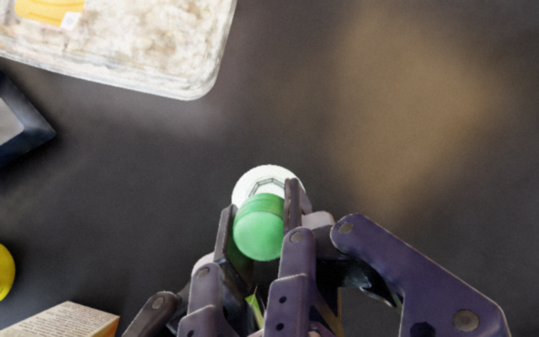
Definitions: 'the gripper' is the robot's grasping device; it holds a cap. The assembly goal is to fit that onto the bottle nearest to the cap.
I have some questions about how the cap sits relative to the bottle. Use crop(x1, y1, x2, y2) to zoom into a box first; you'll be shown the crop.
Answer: crop(220, 160, 340, 280)
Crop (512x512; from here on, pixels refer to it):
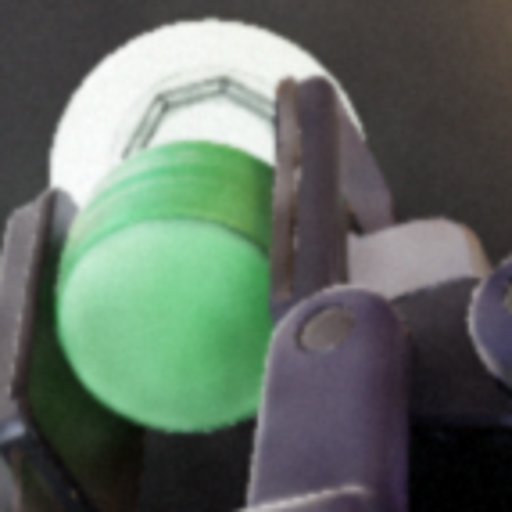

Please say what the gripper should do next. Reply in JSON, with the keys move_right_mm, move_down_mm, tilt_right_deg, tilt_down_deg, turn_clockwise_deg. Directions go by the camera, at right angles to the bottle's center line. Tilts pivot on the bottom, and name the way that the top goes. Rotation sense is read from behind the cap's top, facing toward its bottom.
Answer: {"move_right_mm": 2.0, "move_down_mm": -8.7, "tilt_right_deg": 5, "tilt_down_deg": -25, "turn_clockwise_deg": 0}

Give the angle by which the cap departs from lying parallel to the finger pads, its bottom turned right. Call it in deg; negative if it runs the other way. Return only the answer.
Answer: -2

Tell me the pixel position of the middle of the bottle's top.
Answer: [214, 167]

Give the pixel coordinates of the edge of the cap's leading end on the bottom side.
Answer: [201, 355]

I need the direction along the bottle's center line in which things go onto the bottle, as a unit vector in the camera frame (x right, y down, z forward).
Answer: [-0.01, 0.10, 0.99]

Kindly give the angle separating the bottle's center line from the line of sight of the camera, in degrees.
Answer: 2°

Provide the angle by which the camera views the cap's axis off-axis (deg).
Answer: 26°

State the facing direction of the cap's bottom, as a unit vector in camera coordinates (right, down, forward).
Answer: [0.08, -0.32, 0.94]

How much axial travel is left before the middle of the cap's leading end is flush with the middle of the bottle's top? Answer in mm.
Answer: Can't tell exactly when looking along the axis: about 2 to 24 mm. A side view would help.

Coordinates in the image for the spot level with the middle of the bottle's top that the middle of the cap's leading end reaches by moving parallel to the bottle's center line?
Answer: [196, 244]
